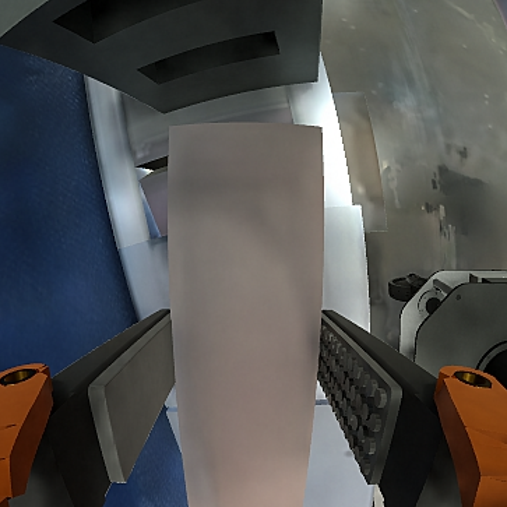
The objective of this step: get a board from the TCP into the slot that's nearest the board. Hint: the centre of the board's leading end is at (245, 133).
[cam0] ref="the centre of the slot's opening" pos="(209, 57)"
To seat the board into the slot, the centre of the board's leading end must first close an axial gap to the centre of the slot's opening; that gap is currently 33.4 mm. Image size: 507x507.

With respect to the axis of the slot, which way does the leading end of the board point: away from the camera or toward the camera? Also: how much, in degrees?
away, 8°
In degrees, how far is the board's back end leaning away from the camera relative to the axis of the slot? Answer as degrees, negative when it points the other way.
-8
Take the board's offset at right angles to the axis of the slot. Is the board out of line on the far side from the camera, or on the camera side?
On the camera side, 2 mm.
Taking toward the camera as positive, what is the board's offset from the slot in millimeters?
2 mm
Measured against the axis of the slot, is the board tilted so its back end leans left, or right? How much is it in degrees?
left, 9°
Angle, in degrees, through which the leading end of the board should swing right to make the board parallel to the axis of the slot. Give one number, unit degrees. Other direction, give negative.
-9
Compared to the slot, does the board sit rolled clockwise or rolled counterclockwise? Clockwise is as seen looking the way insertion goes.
clockwise
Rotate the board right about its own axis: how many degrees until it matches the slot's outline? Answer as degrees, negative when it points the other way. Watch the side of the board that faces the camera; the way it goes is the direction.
-11
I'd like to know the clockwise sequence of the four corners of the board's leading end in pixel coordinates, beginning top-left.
(169, 126), (322, 126), (310, 145), (180, 145)
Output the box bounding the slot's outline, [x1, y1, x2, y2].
[136, 30, 280, 84]
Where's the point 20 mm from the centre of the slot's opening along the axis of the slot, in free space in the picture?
(219, 103)
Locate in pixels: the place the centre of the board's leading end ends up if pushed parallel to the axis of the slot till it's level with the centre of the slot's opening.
(228, 50)
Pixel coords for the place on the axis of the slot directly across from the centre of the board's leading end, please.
(226, 138)
